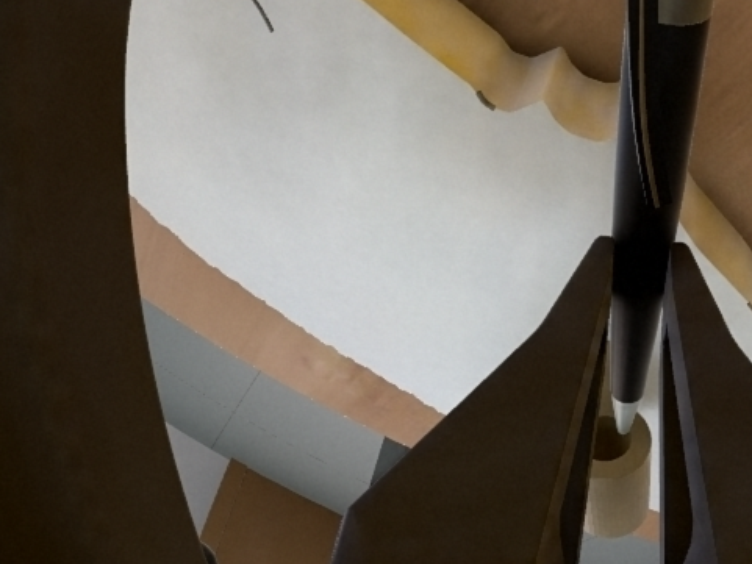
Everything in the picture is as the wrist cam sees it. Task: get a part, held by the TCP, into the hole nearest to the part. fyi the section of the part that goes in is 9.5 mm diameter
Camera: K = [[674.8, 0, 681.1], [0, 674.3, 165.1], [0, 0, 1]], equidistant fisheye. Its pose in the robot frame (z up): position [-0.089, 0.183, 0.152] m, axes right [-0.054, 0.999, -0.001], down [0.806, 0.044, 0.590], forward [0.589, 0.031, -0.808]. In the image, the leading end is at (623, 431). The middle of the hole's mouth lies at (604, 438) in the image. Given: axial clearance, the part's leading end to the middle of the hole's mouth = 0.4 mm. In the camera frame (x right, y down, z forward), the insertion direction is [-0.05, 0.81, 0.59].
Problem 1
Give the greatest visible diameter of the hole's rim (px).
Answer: 54 px
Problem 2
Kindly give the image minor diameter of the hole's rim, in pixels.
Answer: 45 px
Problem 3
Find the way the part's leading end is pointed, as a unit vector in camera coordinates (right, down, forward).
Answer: [-0.11, 0.79, 0.60]
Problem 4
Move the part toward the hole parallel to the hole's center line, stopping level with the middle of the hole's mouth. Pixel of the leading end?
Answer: (623, 431)
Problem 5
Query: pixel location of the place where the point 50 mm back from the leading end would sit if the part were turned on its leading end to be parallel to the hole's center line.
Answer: (620, 305)
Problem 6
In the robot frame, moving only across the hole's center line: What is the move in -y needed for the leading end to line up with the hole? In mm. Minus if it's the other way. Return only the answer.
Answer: 5
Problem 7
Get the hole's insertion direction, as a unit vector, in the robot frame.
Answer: [1.00, 0.00, 0.00]
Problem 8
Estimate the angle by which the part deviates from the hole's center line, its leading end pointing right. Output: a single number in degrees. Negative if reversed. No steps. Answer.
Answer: -3.4
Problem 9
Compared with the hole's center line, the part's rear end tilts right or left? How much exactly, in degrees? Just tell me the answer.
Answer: right, 3.4°
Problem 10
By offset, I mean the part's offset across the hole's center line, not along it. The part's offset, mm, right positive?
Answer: 5 mm
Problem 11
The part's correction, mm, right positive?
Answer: -5 mm
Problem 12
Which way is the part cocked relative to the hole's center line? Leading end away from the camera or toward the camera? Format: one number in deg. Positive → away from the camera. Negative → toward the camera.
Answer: 1.5
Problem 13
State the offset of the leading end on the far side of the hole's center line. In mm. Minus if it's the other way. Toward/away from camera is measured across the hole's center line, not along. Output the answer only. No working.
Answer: 2
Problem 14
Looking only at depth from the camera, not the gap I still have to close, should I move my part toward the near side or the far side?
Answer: Toward the near side.
